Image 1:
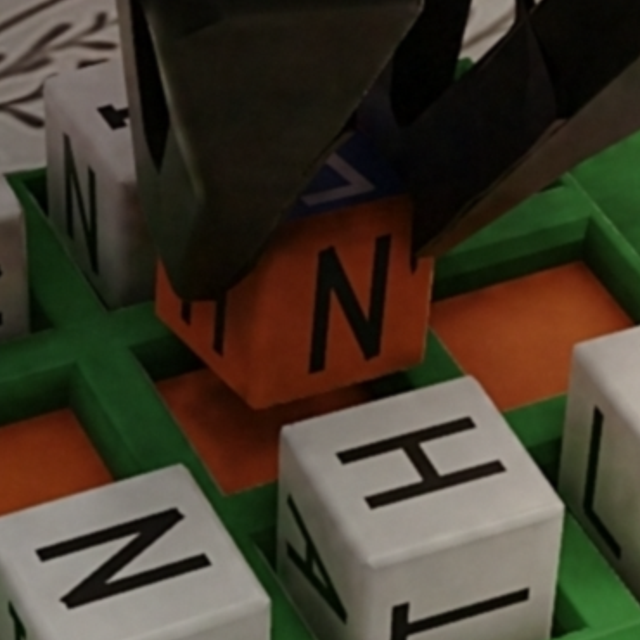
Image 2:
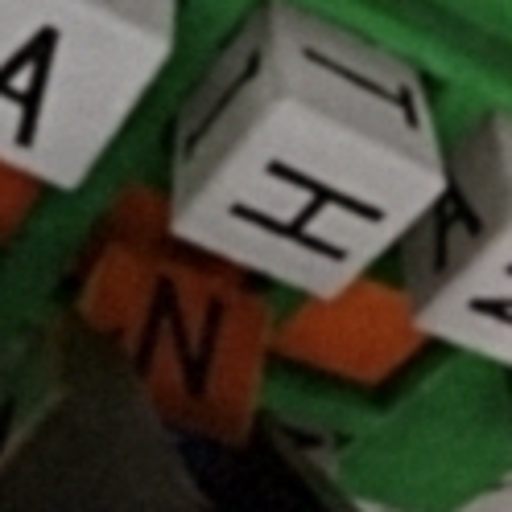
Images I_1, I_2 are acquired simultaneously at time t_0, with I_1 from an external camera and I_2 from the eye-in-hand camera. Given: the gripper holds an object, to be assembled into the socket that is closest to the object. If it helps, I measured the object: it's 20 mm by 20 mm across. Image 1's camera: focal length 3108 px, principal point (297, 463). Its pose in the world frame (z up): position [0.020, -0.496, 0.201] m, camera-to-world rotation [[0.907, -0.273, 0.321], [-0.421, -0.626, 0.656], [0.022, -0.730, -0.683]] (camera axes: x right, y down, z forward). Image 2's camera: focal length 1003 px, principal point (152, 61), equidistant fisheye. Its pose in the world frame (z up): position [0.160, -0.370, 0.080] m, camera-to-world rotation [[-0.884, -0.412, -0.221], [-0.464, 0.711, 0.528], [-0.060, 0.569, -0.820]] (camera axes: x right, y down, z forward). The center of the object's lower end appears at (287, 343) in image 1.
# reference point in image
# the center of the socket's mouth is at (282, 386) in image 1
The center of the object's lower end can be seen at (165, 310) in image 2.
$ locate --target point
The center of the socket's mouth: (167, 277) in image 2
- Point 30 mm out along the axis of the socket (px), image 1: (289, 145)
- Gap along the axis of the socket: 5.9 mm
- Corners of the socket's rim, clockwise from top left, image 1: (128, 346), (338, 287), (441, 427), (222, 493)
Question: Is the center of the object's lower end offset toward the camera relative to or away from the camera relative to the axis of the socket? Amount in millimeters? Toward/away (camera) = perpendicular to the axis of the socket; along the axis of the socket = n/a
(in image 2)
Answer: Toward, 0.4 mm
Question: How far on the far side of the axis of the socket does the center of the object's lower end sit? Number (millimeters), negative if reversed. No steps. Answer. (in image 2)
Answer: -0.4
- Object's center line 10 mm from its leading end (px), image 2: (146, 377)
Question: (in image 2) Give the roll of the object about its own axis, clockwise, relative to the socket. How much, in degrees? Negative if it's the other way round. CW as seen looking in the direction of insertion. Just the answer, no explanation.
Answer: -6
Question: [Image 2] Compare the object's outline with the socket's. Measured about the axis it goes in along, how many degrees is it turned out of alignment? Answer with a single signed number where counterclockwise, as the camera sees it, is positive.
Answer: +6 degrees
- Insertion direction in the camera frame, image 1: [-0.02, 0.73, 0.68]
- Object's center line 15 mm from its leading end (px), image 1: (298, 210)
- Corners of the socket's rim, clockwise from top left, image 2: (125, 181), (299, 254), (203, 357), (44, 297)
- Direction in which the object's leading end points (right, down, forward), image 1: [-0.07, 0.83, 0.56]
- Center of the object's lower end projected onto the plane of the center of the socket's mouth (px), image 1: (286, 388)
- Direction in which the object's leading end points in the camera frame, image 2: [0.21, -0.60, 0.77]
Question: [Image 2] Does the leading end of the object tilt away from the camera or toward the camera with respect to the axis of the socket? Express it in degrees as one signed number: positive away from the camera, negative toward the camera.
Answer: -4
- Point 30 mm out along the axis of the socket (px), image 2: (153, 483)
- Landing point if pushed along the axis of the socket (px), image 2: (167, 275)
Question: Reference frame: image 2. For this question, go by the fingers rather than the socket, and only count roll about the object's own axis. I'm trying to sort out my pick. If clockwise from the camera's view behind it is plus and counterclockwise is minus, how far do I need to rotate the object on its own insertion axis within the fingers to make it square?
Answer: 13°
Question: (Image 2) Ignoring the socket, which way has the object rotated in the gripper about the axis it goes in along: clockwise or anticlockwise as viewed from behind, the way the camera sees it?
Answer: anticlockwise
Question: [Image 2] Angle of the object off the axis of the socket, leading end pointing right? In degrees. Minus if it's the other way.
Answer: 9
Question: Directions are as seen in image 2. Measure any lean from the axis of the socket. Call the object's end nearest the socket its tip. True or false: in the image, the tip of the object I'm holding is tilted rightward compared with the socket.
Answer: True
